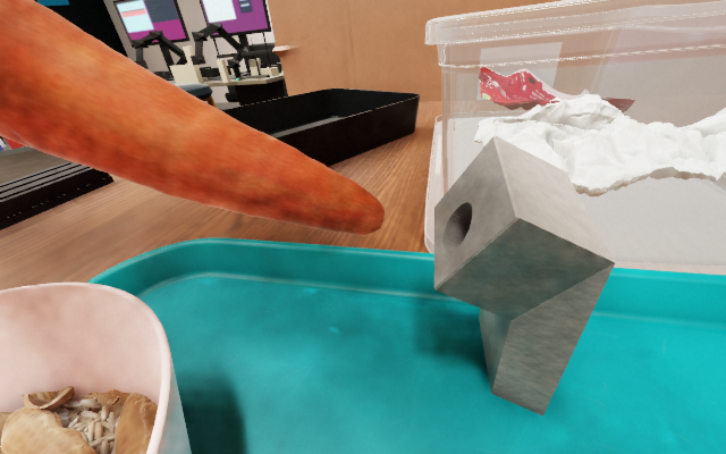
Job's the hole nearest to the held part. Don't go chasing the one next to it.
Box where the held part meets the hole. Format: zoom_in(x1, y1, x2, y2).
zoom_in(170, 80, 530, 440)
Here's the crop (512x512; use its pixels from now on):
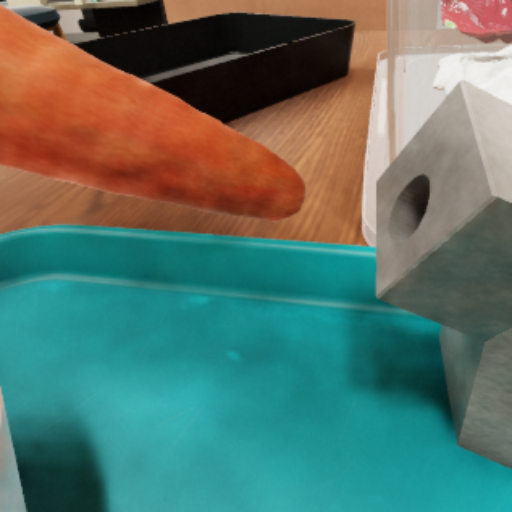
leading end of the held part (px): (304, 203)
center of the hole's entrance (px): (408, 208)
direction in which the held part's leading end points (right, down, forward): [0.90, 0.37, 0.23]
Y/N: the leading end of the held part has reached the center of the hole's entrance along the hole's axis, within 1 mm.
no
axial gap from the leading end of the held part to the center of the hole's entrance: 18.9 mm
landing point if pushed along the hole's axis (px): (397, 243)
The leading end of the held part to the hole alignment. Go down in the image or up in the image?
up
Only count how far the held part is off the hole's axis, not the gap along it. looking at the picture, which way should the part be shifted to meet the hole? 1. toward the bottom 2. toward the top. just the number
2
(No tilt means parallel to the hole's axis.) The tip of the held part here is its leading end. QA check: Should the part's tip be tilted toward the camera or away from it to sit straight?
The tip should be tilted 4° toward the camera.
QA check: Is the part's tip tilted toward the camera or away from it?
The tip is tilted 4° away from the camera.
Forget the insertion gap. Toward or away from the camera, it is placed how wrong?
Too much toward the camera
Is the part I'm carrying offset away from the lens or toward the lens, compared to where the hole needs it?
It's offset toward the lens.
